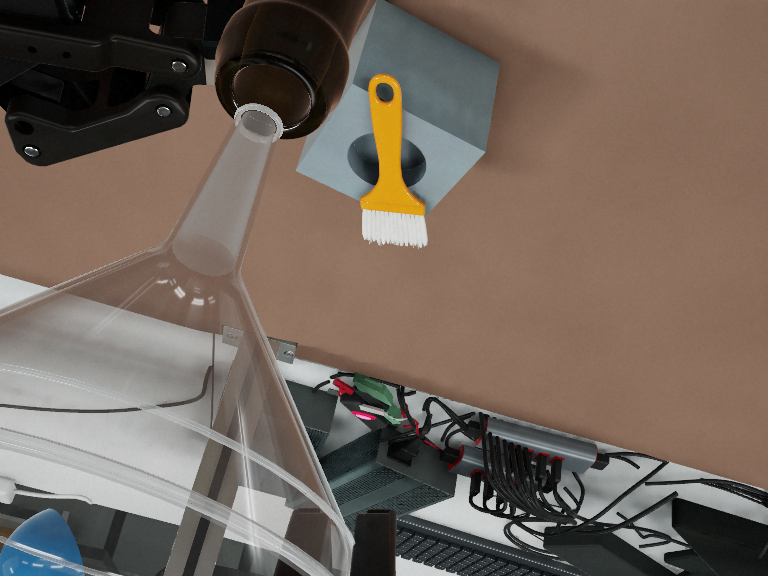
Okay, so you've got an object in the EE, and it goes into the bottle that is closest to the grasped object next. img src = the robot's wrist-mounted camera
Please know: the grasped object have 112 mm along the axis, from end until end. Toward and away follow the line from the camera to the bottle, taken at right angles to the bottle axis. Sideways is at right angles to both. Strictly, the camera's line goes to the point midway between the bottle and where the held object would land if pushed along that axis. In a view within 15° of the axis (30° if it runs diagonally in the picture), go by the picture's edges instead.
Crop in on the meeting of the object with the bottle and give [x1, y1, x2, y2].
[110, 20, 380, 290]
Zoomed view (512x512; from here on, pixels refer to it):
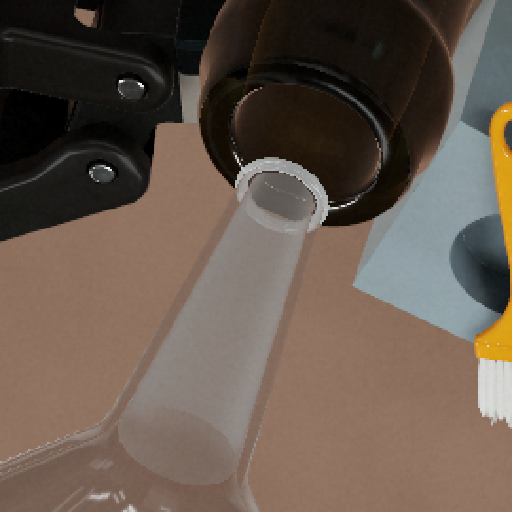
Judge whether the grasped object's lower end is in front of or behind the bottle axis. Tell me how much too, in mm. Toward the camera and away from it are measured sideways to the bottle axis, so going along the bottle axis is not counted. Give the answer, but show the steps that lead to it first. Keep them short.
Leading end at (284, 192), bottle at (304, 148)
Gap along the axis ≈ 5.5 mm
Pushed straight in, it lands at (295, 163)
Its miss has a component of 16.7 px away from the viewer
Scale that way ≈ 5.39 px/mm
Offset = 16.7 / 5.39 = 3.1 mm
Final answer: 3.1 mm behind
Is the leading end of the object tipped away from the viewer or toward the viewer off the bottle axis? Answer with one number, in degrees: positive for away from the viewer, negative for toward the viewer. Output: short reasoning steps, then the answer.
Leading end at (284, 192)
50 mm back along its center line: (154, 496)
If it were straight, that would be at (166, 504)
The difference has a component of 3.8 px toward the viewer
At about 4.67 px/mm, that's 3.8 / 4.67 = 0.8 mm
Its back end leans asin(0.8 / 50) = 1° that way, so its leading end points away from the viewer
Final answer: 1
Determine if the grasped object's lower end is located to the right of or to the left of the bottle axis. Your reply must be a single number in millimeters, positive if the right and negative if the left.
-0.4
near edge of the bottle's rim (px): (324, 95)
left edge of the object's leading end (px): (238, 172)
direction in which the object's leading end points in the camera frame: [0.20, -0.79, 0.58]
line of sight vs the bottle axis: 46 degrees
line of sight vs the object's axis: 47 degrees
